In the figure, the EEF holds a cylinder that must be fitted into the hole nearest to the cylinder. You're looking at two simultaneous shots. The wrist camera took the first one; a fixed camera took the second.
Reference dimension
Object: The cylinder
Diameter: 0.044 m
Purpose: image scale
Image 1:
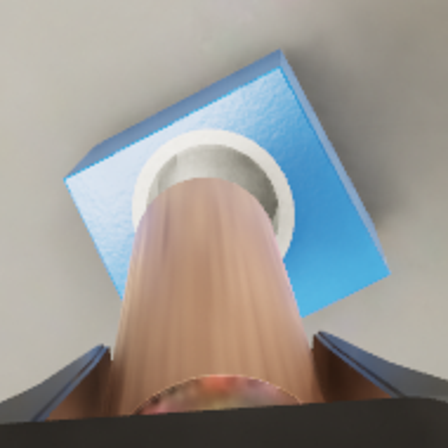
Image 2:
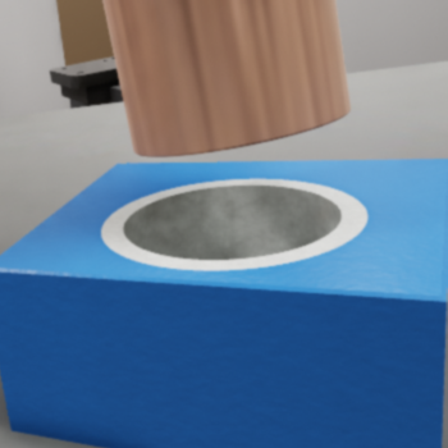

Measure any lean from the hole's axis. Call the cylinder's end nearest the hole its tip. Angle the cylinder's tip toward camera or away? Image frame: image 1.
toward

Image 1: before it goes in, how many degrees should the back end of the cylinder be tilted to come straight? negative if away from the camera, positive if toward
-2°

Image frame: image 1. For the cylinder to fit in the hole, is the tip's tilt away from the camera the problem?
Yes

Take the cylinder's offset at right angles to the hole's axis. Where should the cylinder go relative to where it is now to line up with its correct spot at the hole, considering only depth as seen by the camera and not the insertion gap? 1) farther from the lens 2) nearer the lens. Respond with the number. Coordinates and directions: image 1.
2

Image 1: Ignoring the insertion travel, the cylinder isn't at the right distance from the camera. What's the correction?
Bring it closer to the camera.

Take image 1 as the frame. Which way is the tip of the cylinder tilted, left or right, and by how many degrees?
Left, 8 degrees

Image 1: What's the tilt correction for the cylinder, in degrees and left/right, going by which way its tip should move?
8° right

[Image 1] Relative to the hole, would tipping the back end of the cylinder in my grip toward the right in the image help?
No
